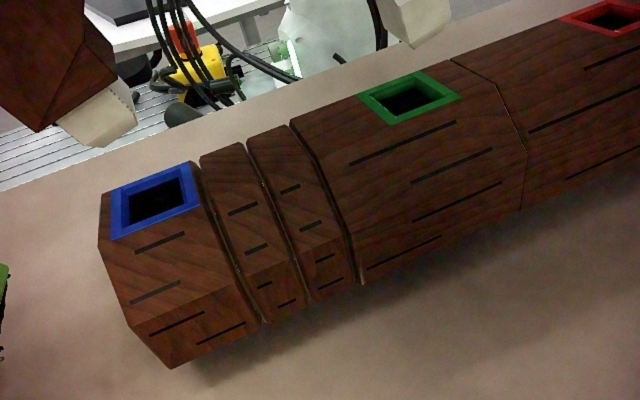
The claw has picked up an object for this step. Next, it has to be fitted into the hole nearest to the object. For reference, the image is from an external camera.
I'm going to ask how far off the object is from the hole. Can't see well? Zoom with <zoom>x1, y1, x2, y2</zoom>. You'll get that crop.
<zoom>360, 0, 530, 170</zoom>
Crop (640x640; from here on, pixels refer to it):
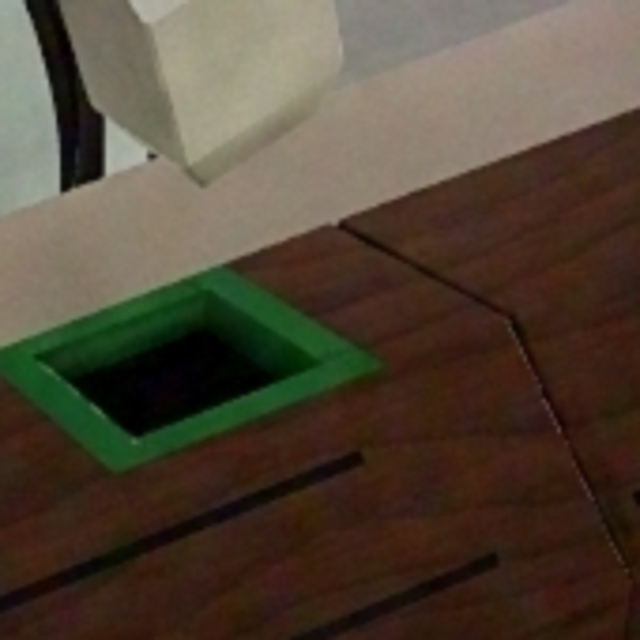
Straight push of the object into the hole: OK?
Not yet. Swing the object's upper end 10 degrees right and 12 degrees to the far side, pivoting on its leading end. Shift the object 4 mm left and 2 mm to the near side. Then push it straight in.
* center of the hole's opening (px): (171,360)
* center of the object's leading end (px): (223,129)
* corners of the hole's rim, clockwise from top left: (40,356), (205,293), (312,364), (133,434)
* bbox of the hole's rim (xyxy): [40, 293, 312, 434]
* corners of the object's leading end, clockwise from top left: (121,144), (244,62), (333,113), (201,200)
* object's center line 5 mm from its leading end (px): (207,63)
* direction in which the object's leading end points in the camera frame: [0.38, 0.56, 0.74]
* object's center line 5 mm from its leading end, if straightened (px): (220,52)
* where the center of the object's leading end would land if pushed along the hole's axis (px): (231,342)
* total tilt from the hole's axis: 16 degrees
